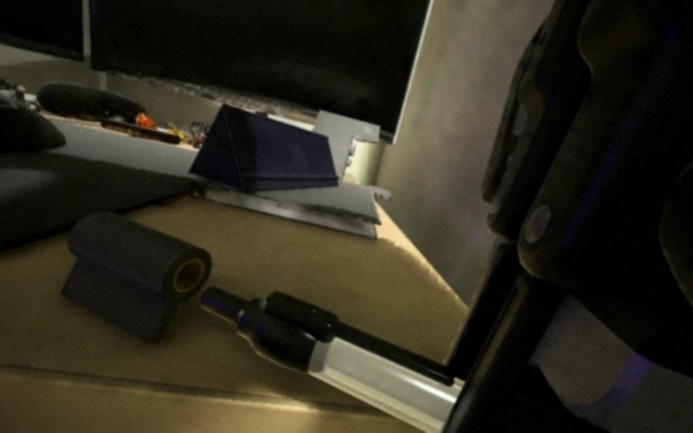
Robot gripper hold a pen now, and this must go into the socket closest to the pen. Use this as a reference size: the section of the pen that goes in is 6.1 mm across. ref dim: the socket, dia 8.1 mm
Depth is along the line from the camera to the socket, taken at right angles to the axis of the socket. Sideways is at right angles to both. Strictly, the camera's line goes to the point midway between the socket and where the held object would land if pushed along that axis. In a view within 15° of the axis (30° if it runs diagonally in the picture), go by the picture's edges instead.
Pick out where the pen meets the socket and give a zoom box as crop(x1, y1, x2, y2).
crop(130, 180, 340, 390)
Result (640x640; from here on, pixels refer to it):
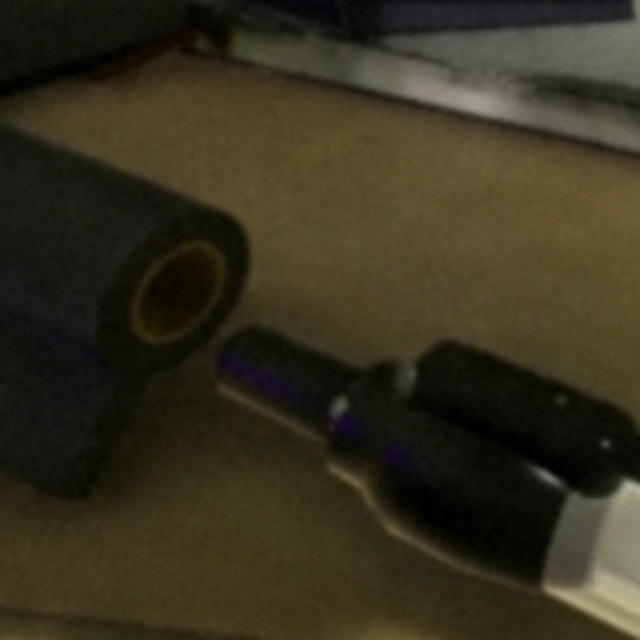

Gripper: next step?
Move the pen 2.6 mm toward the top of the picture. Then slide it straight in.
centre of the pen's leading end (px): [232, 352]
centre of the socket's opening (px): [181, 292]
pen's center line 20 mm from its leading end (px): [430, 444]
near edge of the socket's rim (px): [150, 277]
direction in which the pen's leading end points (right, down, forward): [-0.92, -0.28, 0.27]
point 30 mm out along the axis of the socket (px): [473, 421]
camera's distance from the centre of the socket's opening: 8.3 cm
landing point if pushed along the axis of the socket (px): [165, 321]
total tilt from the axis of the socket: 0°
